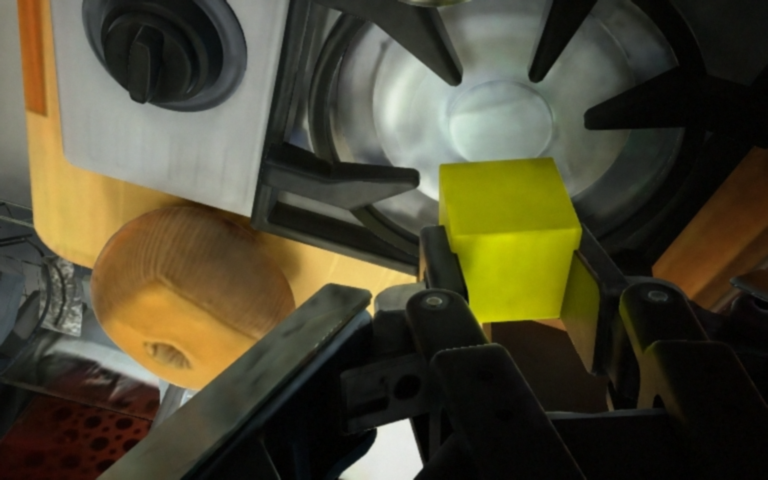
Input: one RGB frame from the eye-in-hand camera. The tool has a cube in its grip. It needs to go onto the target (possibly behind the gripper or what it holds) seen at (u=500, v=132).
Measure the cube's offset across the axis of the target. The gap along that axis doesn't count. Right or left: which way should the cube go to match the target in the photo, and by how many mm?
Right, 1.7 mm
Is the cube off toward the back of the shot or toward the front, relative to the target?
Toward the back
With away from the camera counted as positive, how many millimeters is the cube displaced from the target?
2.1 mm
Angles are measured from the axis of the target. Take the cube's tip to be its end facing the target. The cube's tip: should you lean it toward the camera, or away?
toward
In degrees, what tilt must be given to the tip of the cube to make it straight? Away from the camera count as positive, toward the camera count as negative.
-2°
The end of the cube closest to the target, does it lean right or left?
It leans left.
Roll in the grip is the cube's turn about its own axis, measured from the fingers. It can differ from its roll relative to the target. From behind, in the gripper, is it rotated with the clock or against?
against
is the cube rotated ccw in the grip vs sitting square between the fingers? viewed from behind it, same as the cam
yes
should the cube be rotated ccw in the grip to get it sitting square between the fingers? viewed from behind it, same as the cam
no
